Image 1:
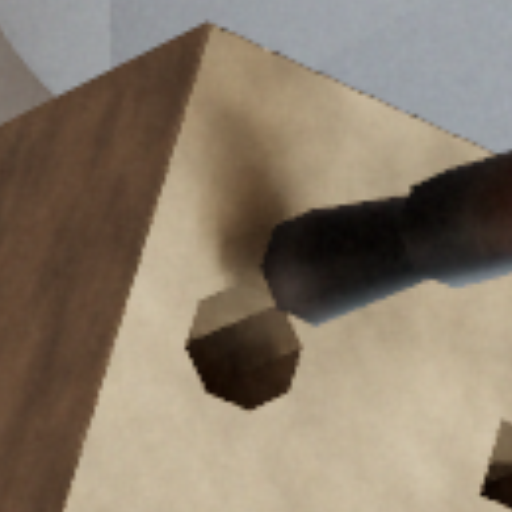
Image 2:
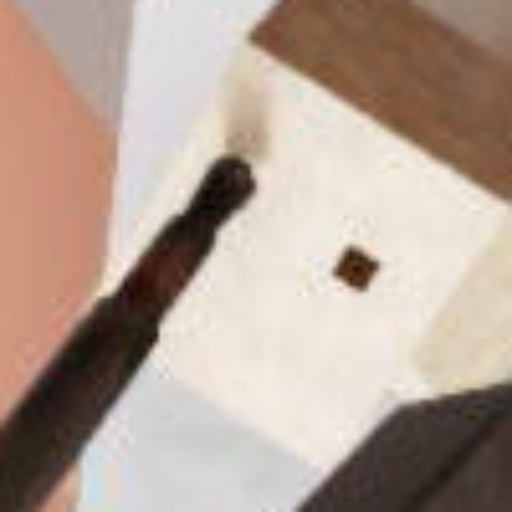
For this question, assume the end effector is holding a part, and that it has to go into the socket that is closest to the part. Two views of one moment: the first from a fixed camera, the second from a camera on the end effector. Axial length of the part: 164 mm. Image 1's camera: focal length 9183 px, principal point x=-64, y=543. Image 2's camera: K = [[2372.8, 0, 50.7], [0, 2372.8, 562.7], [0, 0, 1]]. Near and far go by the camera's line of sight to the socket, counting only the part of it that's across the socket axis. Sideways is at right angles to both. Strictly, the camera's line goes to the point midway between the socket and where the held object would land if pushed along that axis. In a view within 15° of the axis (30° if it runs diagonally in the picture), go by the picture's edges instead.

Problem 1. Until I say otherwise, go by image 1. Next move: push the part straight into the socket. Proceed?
No. Swing the part's tail end 3° toward the top of the picture and 3° to the far side, pivoting on its leading end. Shift the part 2.7 mm toward the bottom of the picture and 2.8 mm to the near side. Then push it straight in.
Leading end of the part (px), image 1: x=306, y=270
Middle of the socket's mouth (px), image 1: x=243, y=346
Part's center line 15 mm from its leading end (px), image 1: x=415, y=239
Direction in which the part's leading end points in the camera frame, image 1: [-0.39, 0.09, 0.92]
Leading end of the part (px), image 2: x=232, y=177
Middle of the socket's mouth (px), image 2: x=227, y=187
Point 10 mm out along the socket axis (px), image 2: x=209, y=211
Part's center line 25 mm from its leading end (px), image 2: x=178, y=252
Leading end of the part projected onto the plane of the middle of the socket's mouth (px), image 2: x=242, y=164
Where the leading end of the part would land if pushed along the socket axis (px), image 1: x=263, y=288
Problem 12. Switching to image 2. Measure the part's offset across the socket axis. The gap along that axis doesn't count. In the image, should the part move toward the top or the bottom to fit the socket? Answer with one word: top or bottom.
bottom
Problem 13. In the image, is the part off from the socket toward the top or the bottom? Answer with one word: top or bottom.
top
